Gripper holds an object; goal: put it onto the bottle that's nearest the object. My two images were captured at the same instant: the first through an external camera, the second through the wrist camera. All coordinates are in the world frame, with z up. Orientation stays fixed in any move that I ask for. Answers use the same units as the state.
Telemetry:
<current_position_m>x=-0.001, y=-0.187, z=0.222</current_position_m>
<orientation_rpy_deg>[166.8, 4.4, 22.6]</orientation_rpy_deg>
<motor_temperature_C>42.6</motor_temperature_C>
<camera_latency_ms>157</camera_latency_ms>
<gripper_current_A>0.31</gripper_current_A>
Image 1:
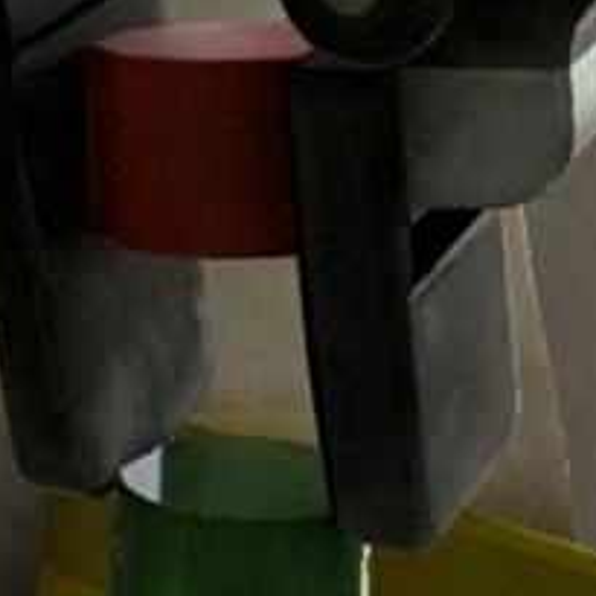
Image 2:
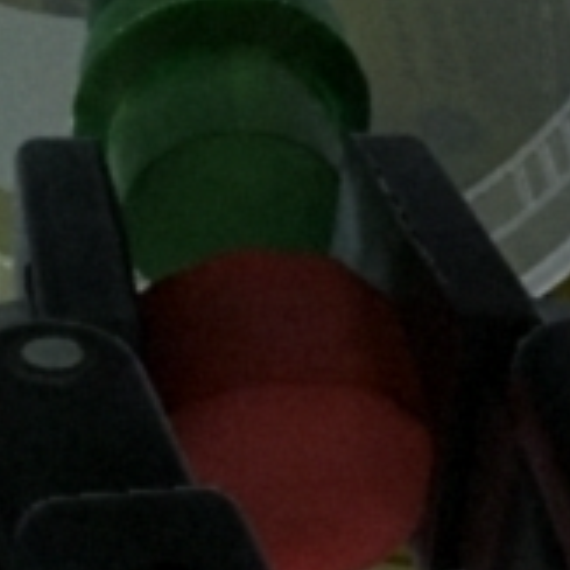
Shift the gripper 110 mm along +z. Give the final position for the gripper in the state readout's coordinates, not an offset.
x=-0.001, y=-0.187, z=0.332
